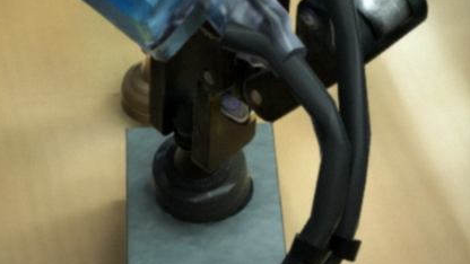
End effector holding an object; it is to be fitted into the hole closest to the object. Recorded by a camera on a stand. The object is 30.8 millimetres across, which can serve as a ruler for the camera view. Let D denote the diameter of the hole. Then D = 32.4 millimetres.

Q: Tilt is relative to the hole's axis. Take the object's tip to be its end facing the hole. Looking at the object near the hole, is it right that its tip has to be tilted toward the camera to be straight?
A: Yes
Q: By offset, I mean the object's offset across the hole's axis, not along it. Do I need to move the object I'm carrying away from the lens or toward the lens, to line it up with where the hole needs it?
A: I need to move it away from the lens.
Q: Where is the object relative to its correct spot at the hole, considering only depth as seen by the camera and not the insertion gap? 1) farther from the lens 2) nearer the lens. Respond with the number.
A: 2
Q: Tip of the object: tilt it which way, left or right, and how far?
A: 3° to the left
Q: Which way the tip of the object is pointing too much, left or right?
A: It points too much to the right.
